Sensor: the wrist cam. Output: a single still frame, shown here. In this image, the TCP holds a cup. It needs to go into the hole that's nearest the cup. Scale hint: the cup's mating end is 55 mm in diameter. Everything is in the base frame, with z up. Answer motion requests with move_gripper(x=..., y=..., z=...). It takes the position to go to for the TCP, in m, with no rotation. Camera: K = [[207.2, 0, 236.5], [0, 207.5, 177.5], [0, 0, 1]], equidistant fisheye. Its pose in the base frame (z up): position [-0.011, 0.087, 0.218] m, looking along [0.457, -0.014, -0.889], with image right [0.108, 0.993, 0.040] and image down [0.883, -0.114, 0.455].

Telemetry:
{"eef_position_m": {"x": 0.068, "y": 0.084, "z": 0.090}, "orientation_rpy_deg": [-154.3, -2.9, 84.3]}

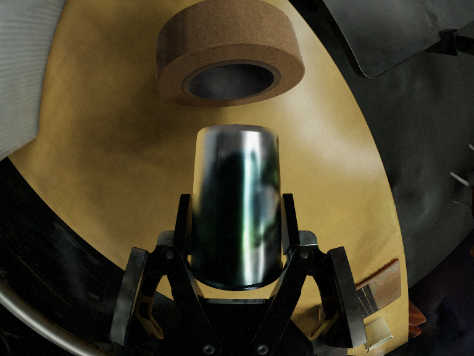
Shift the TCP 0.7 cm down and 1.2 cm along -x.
move_gripper(x=0.056, y=0.084, z=0.083)
